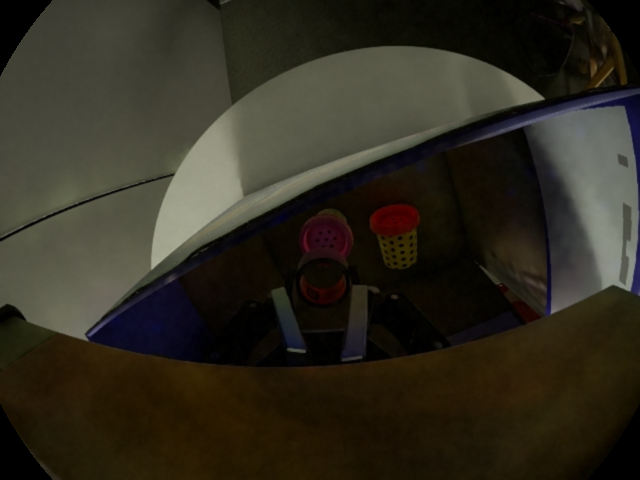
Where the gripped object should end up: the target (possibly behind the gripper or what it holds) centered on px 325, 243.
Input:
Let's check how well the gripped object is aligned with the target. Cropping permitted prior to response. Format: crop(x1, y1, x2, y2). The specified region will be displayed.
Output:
crop(240, 190, 380, 330)
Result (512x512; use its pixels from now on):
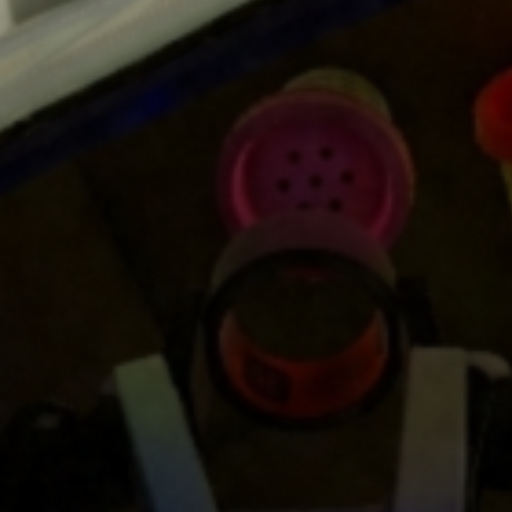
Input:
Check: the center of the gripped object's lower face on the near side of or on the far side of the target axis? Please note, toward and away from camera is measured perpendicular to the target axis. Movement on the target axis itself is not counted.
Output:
Far side
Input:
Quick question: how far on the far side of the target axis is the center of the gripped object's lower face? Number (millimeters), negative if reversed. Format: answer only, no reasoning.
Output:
+20.0
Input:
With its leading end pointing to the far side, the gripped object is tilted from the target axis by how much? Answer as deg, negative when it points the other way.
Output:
+6
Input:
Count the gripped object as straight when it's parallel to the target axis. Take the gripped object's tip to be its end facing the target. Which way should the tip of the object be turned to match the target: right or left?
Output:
Right
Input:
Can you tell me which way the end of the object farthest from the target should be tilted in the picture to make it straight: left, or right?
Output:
Left
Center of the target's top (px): (311, 194)
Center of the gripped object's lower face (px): (304, 296)
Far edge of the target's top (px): (290, 278)
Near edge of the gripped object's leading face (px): (325, 210)
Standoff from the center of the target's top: 16.1 mm
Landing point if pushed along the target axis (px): (311, 267)
